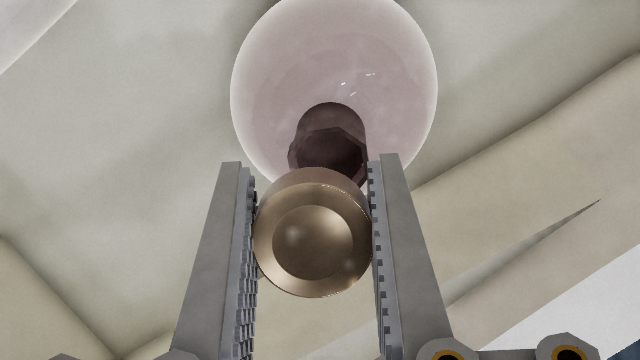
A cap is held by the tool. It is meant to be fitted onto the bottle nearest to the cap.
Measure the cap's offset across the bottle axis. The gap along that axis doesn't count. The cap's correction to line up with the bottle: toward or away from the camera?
Toward

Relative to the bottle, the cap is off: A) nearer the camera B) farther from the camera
B

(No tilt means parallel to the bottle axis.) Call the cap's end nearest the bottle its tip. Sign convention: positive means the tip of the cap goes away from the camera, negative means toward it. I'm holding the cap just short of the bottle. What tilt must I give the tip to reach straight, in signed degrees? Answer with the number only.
-5.8

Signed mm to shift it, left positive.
-2.7 mm

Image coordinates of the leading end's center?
(313, 221)

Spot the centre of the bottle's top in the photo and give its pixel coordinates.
(328, 166)

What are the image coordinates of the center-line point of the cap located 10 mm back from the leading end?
(313, 236)

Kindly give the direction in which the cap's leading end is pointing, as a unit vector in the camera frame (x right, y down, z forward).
[0.01, -0.29, 0.96]

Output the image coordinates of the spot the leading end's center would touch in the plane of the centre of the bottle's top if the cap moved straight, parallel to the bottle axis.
(317, 186)

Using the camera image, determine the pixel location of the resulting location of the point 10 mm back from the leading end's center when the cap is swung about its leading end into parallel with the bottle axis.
(312, 239)

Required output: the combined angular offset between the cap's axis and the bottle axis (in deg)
5.9 degrees
